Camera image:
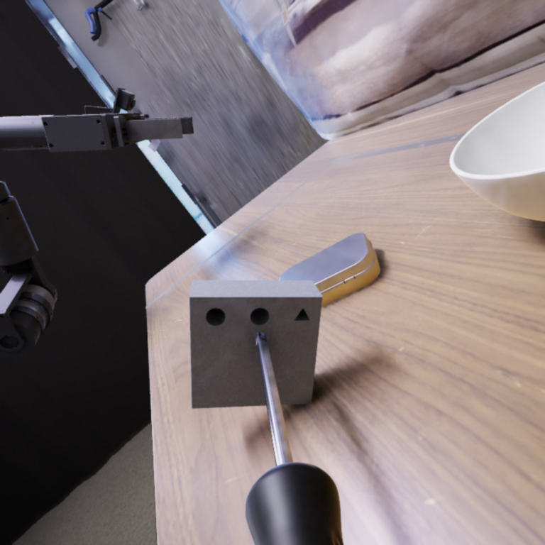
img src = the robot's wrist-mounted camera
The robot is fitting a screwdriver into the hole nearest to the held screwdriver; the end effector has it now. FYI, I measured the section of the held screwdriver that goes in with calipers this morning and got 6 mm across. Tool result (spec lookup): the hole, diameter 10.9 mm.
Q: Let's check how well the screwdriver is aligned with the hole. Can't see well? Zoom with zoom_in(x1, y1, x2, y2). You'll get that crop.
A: zoom_in(210, 280, 310, 380)
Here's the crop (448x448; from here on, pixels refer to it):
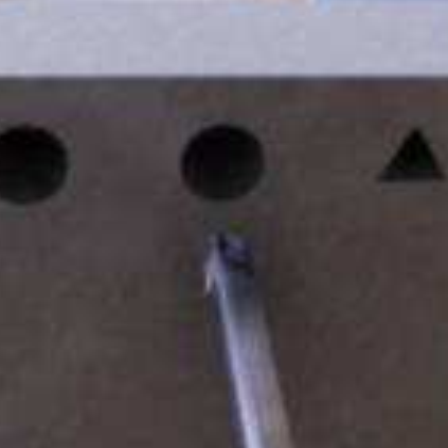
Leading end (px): (222, 237)
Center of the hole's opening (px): (222, 163)
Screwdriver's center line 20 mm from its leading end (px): (237, 319)
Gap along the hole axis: 5.0 mm
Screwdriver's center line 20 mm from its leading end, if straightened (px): (239, 321)

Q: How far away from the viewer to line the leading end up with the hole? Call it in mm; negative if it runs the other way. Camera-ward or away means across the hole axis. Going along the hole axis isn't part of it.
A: -7.7

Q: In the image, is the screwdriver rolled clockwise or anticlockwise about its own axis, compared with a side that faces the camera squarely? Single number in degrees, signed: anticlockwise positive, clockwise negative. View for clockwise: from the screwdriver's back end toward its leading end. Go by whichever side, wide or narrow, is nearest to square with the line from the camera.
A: -23

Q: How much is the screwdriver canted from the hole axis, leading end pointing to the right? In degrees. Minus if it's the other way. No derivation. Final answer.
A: 0

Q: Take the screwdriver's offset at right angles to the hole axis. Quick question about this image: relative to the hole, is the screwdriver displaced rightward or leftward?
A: It's displaced leftward.

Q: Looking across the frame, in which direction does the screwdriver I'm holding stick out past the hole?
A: To the left.
